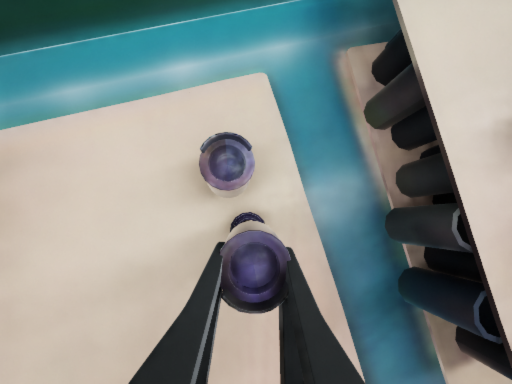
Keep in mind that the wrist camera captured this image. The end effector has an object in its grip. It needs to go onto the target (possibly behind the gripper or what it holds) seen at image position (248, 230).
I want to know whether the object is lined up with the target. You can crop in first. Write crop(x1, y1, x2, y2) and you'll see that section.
crop(200, 190, 310, 300)
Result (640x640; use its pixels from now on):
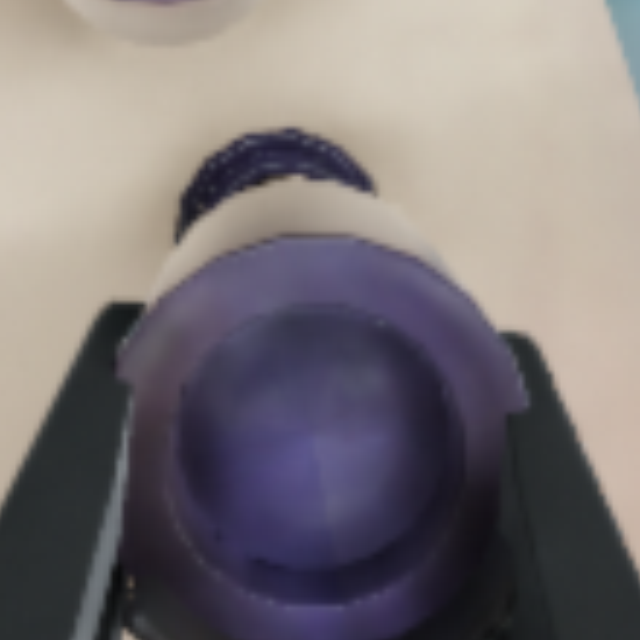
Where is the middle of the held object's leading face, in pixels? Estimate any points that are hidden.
(302, 331)
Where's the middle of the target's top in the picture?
(283, 237)
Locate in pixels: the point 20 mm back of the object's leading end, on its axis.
(307, 378)
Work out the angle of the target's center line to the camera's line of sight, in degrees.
5
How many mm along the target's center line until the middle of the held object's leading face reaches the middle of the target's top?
Hard to tell when looking along the axis: about 5 to 22 mm. A look from the side would settle it.
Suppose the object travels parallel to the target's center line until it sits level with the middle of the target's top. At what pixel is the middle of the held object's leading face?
(287, 312)
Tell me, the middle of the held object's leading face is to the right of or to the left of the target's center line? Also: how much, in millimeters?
1 mm right
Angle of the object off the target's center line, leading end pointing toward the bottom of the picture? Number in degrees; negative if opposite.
-5
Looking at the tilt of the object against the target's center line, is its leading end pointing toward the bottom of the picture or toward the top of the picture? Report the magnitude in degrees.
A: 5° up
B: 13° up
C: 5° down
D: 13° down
A
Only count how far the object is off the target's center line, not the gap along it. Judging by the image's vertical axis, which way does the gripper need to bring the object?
Up
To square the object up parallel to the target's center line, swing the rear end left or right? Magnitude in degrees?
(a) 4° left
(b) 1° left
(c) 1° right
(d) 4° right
d
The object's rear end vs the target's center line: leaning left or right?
left
